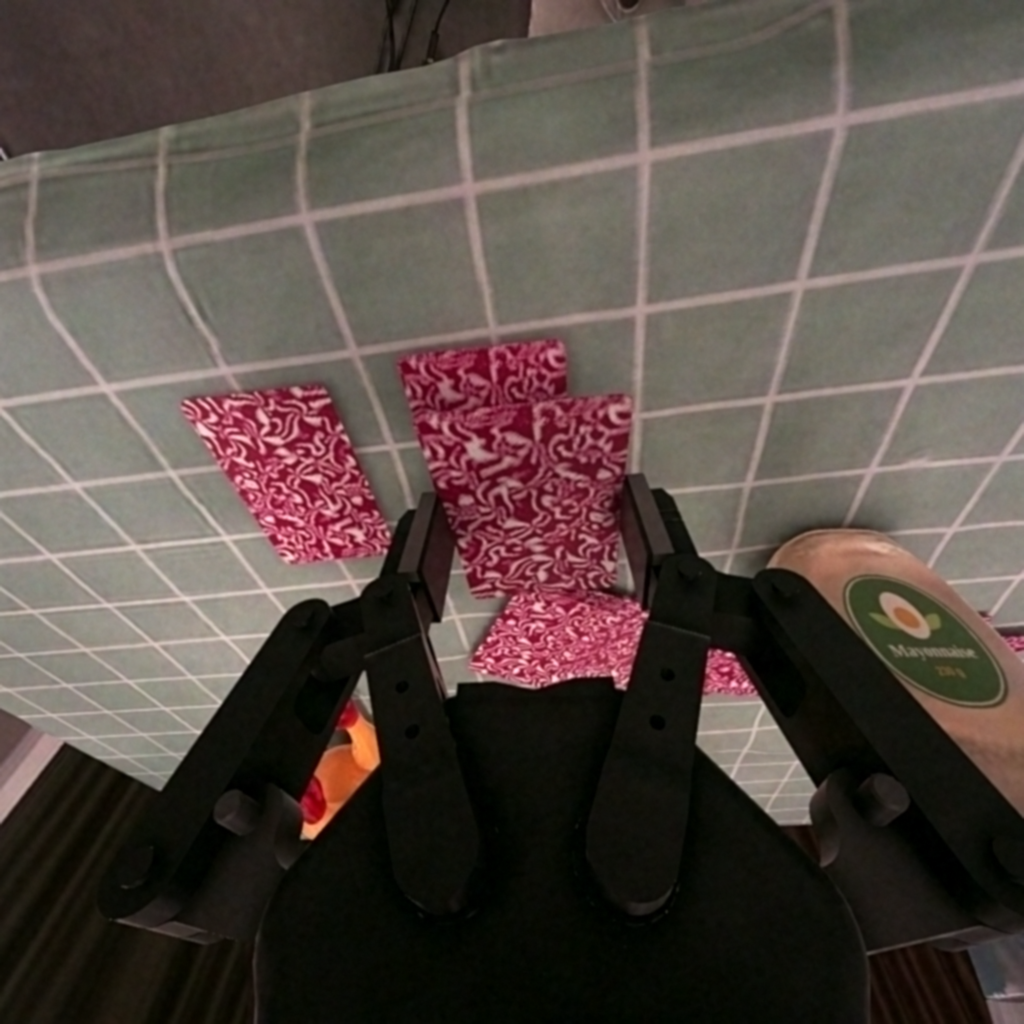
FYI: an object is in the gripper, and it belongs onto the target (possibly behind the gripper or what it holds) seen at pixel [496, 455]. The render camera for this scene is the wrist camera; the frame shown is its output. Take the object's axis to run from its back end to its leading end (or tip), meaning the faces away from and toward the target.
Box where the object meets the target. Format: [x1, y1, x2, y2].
[220, 220, 630, 630]
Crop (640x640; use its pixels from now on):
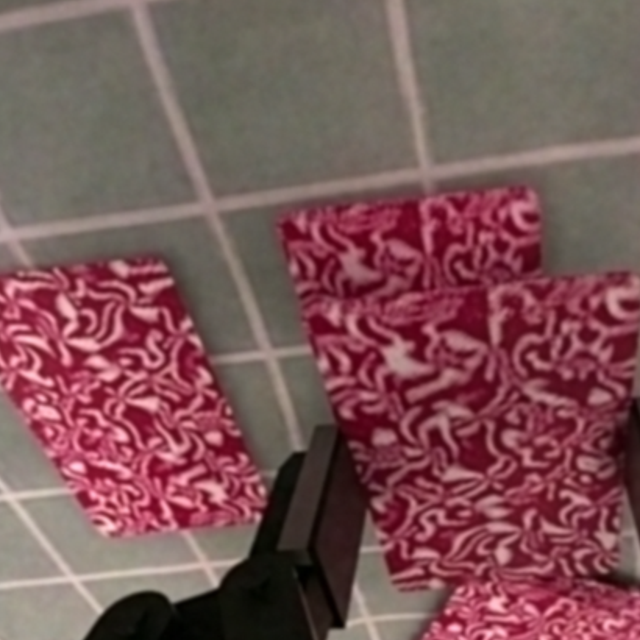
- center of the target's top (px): (432, 367)
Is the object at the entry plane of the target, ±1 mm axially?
no
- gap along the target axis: 36 mm
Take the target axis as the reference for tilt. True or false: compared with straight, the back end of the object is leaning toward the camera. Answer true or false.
false
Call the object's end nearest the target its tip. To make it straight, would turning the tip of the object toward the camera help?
No
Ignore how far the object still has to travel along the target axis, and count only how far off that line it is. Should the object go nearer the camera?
No
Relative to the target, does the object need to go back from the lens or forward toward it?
Back from the lens, 2 mm.
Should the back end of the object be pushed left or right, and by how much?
Left, 2°
